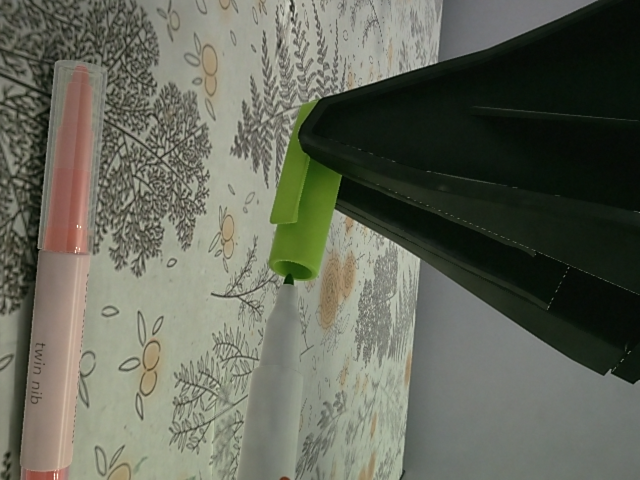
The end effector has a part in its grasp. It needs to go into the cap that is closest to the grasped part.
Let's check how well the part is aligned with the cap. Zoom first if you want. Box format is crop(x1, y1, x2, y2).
crop(180, 230, 370, 420)
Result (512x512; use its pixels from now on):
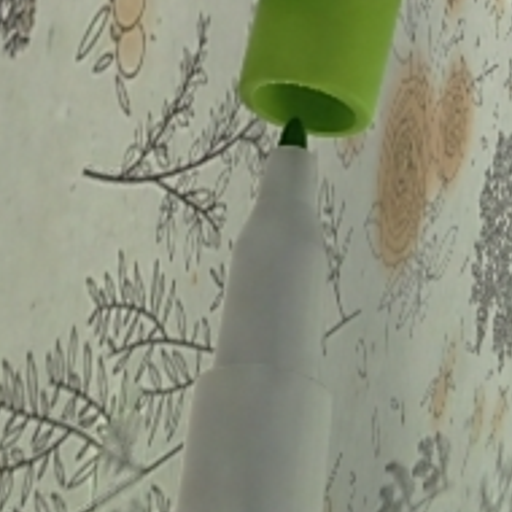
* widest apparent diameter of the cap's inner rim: 105 px
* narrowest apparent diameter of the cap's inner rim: 39 px
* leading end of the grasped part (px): (296, 117)

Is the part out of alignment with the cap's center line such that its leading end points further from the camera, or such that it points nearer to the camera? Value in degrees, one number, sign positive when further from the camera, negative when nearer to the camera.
10.2

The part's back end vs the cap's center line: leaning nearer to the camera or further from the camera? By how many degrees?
nearer, 10.2 degrees
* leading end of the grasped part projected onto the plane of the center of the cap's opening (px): (297, 113)
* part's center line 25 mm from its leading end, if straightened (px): (219, 422)
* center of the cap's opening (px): (304, 107)
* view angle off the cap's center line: 68.1 degrees

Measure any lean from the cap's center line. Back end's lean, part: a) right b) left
a

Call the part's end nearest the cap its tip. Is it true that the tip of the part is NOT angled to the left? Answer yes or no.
no
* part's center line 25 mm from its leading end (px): (260, 411)
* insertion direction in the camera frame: [0.21, -0.88, 0.42]
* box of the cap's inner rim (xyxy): [252, 83, 355, 129]

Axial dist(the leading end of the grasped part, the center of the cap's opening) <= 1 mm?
yes
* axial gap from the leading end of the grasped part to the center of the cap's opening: 0.4 mm
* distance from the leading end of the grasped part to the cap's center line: 1.6 mm
